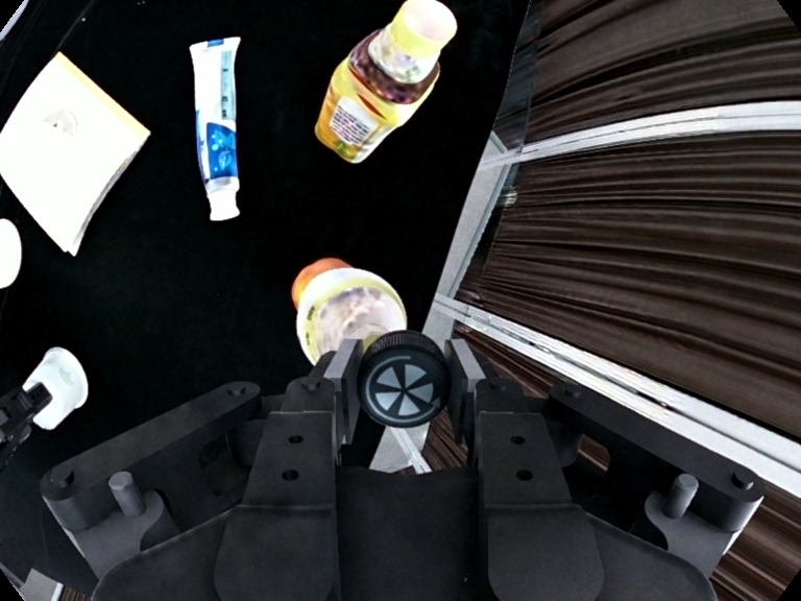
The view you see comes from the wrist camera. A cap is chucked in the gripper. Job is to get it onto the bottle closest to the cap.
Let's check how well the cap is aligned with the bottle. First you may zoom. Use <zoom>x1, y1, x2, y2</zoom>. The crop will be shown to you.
<zoom>300, 280, 450, 430</zoom>
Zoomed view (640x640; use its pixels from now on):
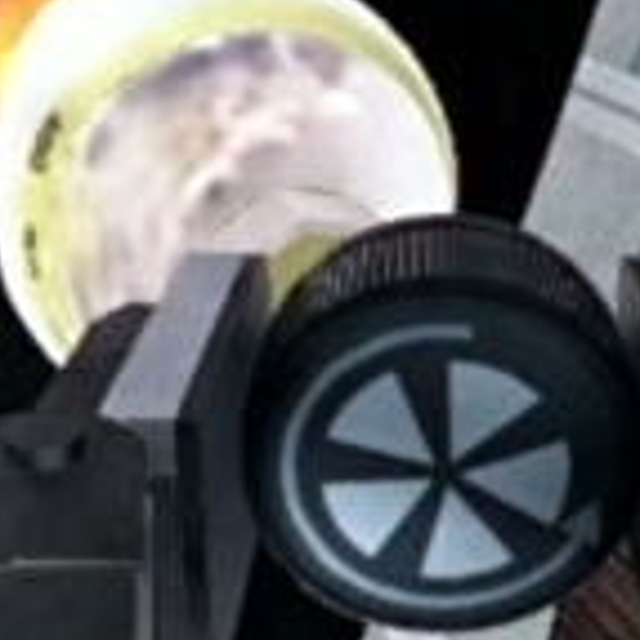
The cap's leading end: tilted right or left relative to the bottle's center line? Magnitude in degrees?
19° right
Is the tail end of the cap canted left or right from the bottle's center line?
Left
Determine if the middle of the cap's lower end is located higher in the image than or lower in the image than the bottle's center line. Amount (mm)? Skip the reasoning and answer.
5.2 mm higher
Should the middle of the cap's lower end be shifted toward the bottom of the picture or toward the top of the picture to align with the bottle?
Down
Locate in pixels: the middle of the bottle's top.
(326, 333)
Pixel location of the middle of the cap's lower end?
(442, 387)
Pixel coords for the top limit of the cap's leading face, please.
(443, 212)
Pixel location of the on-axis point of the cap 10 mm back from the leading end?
(444, 438)
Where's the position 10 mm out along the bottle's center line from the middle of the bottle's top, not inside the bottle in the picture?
(353, 367)
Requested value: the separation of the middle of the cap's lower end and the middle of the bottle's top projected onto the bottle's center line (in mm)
28.8
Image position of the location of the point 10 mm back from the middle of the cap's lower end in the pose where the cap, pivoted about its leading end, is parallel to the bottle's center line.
(485, 432)
